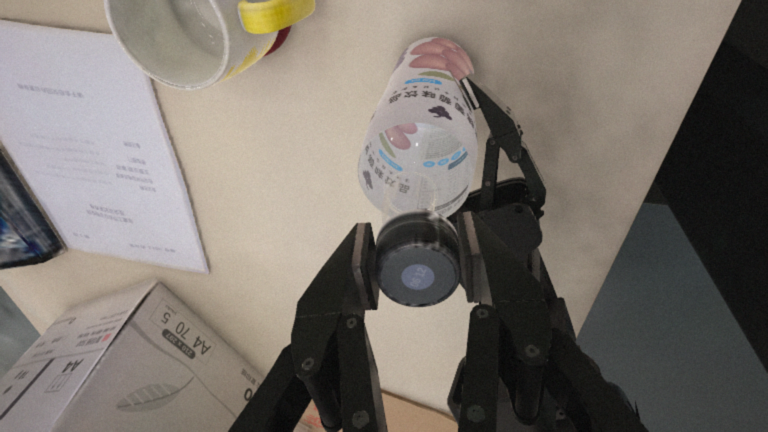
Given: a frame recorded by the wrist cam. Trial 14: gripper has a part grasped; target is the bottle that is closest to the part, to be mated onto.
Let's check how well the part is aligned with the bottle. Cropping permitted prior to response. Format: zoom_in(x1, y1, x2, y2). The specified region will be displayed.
zoom_in(290, 90, 530, 330)
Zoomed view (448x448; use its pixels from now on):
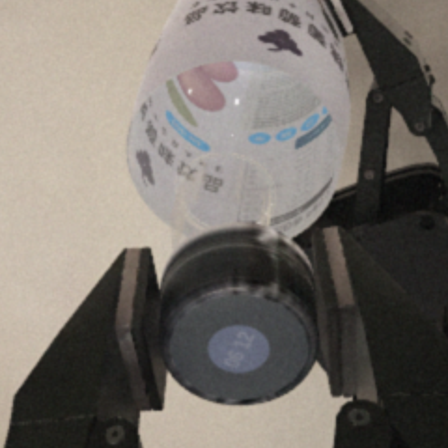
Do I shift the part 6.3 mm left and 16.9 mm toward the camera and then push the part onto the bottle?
Not yet. That move goes the wrong way. Tilt the part's rear end 6° left and 8° away from the camera, pivoting on its leading end. Move the part 6.3 mm left and 16.9 mm away from the camera. Then push it straight on.
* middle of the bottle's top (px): (218,238)
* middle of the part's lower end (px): (237,286)
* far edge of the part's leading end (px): (227,345)
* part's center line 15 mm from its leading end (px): (238,332)
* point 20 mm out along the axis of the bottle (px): (207,291)
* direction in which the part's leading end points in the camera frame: [0.05, -0.53, 0.85]
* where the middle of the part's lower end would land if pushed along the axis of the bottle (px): (252,189)
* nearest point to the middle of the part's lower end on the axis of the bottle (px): (199,336)
